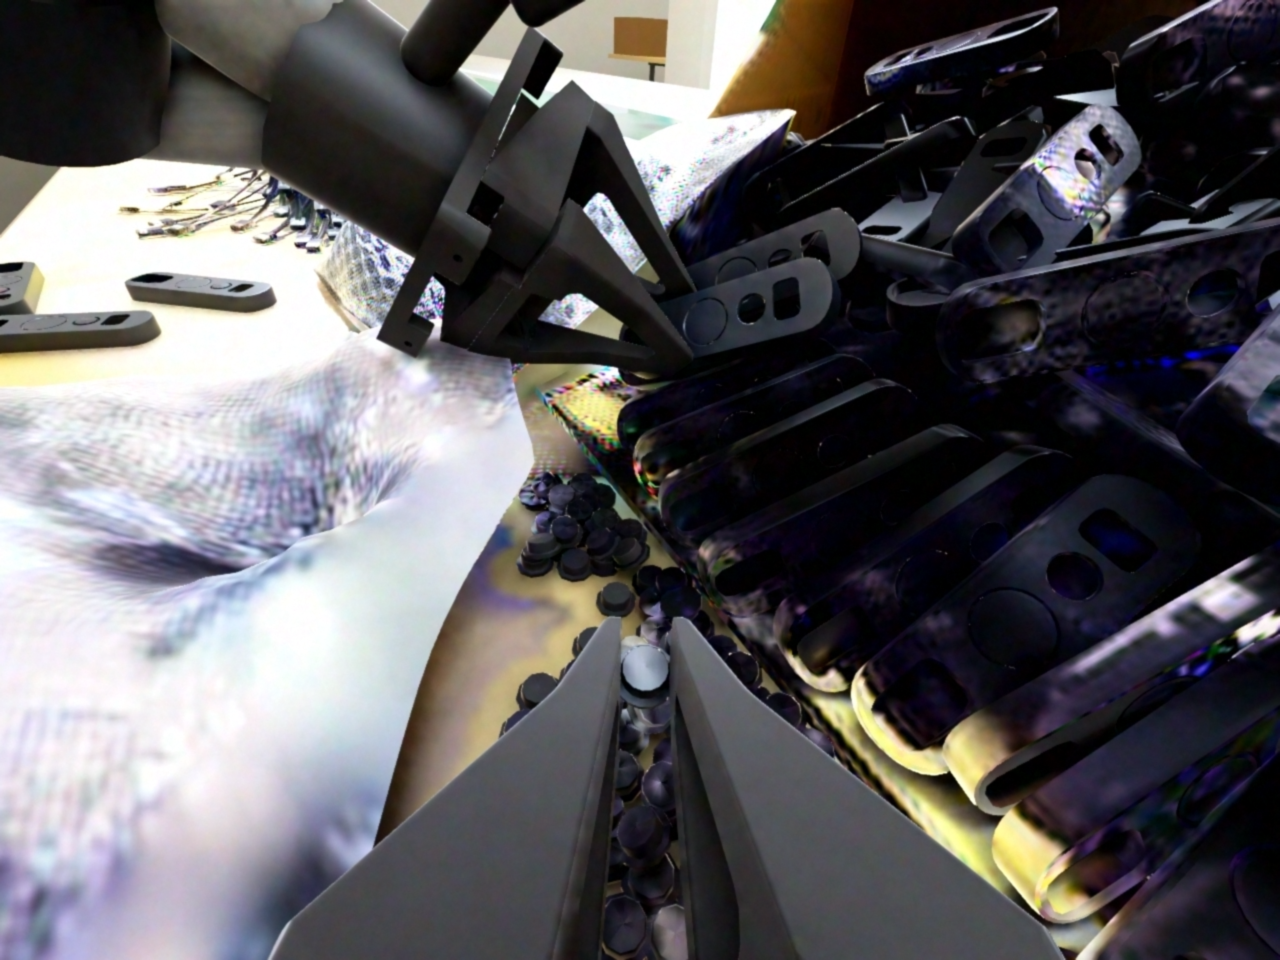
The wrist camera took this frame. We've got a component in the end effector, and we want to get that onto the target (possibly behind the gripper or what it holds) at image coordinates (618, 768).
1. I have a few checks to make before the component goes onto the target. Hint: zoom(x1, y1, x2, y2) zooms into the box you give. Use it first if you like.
zoom(520, 650, 750, 880)
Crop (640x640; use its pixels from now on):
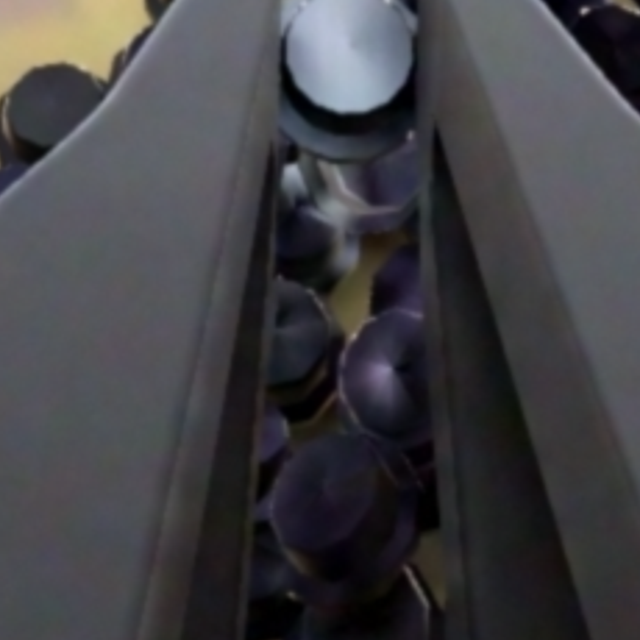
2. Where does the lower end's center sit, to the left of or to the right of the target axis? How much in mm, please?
Right, 4.3 mm
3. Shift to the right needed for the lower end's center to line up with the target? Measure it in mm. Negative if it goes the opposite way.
-4.3
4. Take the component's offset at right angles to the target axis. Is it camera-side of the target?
No.
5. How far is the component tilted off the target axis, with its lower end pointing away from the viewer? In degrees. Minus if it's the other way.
+13
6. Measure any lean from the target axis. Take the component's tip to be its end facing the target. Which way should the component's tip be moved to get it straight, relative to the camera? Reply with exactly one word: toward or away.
toward
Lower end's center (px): x=346, y=74
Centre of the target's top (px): x=274, y=329
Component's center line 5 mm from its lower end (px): x=349, y=48
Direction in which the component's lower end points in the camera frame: [-0.03, 0.63, 0.77]
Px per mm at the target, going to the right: 11.5
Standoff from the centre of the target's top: 35.3 mm
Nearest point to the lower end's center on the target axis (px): x=286, y=99
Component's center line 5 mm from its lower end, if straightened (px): x=350, y=34
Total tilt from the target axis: 13°
